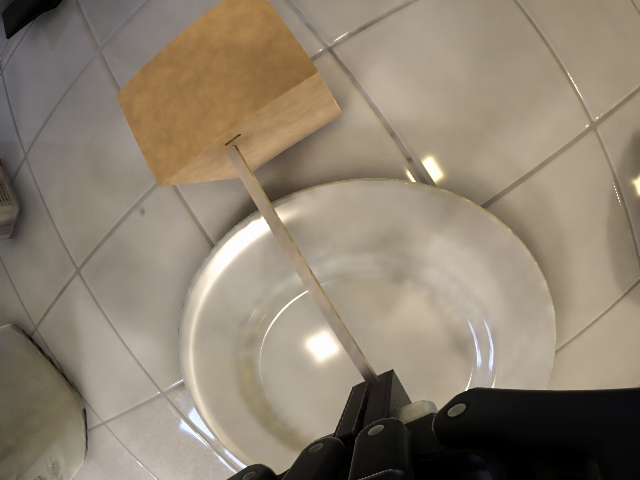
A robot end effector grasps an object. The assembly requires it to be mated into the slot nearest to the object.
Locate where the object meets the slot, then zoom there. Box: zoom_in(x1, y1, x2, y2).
zoom_in(190, 110, 300, 220)
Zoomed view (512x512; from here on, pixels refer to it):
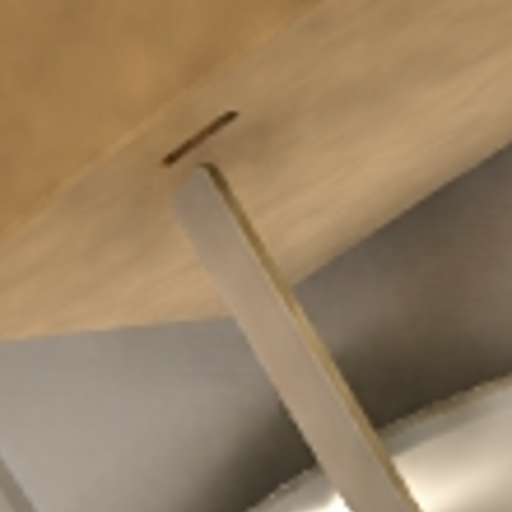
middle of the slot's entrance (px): [197, 139]
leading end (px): [190, 181]
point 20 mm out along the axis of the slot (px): [343, 388]
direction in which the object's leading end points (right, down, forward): [-0.52, -0.86, 0.01]

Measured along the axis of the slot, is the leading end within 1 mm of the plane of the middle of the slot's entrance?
yes
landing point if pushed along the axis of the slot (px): [184, 171]
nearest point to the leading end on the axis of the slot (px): [204, 150]

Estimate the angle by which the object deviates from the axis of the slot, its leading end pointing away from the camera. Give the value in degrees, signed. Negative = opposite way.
6

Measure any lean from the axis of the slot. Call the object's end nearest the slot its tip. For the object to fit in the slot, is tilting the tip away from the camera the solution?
No

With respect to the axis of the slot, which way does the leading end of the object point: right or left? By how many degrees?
0°

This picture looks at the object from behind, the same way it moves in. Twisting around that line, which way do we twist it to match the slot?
Clockwise.

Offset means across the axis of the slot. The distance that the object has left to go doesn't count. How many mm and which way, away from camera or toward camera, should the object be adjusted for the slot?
5.2 mm toward the camera.
